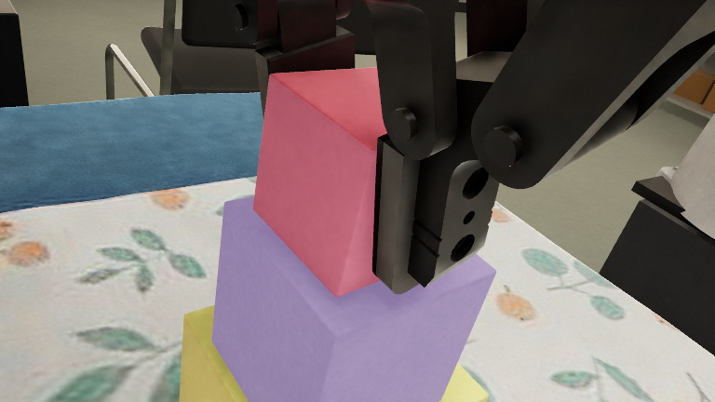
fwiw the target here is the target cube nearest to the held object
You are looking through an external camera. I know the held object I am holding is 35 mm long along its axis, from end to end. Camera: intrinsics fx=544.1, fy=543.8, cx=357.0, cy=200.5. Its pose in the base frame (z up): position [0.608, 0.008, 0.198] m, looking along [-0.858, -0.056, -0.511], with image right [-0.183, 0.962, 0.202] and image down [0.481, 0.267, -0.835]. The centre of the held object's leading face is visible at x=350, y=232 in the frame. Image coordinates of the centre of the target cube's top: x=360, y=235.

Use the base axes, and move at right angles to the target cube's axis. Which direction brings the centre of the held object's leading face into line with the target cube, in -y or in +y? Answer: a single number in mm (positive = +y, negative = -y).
+2.4
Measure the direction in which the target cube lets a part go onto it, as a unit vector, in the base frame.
[0.00, 0.00, -1.00]
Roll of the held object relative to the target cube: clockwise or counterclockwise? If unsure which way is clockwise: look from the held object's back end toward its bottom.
Counterclockwise
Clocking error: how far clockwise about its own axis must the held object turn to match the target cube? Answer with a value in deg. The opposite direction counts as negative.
+2
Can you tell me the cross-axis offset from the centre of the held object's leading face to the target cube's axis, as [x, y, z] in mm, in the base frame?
[-3.7, 2.4, 0.0]
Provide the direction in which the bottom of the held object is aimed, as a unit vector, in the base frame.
[-0.01, 0.00, -1.00]
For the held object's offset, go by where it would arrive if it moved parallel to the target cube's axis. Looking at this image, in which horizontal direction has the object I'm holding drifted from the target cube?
To the left.
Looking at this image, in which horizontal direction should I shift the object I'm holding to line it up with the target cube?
To the right.
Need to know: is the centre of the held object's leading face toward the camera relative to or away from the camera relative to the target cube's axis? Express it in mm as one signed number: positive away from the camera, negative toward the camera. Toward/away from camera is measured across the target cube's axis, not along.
-3.6
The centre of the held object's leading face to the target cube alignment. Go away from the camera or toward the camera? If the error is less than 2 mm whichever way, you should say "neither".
Away
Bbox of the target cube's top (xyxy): [222, 171, 499, 336]
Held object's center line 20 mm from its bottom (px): x=367, y=160
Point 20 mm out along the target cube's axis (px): x=377, y=166
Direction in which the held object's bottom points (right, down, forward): [-0.20, 0.83, 0.52]
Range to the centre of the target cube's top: 13.6 cm
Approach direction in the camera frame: [-0.20, 0.84, 0.51]
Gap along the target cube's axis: 2.6 mm
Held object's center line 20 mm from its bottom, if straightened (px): x=367, y=160
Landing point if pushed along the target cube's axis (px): x=348, y=241
